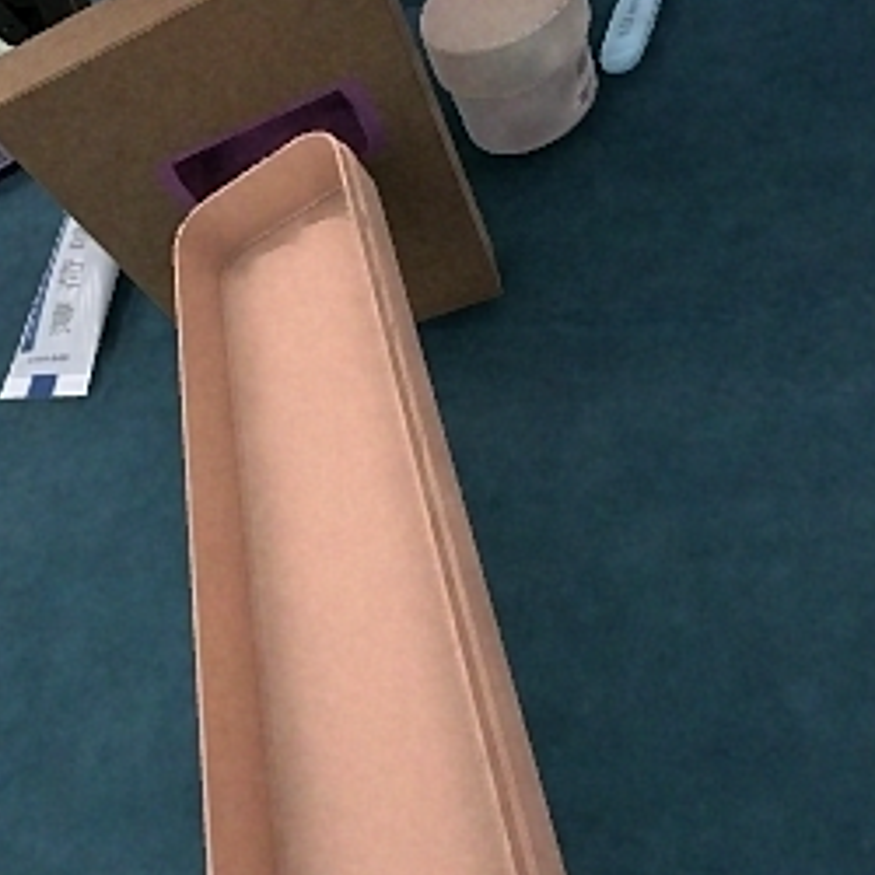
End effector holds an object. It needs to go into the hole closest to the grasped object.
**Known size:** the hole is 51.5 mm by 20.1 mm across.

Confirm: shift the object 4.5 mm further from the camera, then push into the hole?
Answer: No. Tilt the object's back end 5° to the left, pivoting on its leading end. Roll it 8° clockwise, as seen from its back end. Then make that move, and slide it straight in.
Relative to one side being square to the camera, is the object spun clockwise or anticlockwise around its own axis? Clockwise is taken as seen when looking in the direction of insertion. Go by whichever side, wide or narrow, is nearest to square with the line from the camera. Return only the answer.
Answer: Anticlockwise
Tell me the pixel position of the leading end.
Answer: (269, 191)
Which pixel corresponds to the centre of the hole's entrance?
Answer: (270, 157)
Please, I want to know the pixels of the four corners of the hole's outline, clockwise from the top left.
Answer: (168, 165), (343, 87), (373, 149), (208, 217)
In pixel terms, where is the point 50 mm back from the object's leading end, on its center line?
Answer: (293, 344)
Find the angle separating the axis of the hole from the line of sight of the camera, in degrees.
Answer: 38°
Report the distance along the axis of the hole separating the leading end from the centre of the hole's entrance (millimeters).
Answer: 18.8 mm
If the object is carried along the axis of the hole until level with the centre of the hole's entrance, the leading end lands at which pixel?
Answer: (268, 143)
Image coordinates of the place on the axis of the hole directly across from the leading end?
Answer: (271, 206)
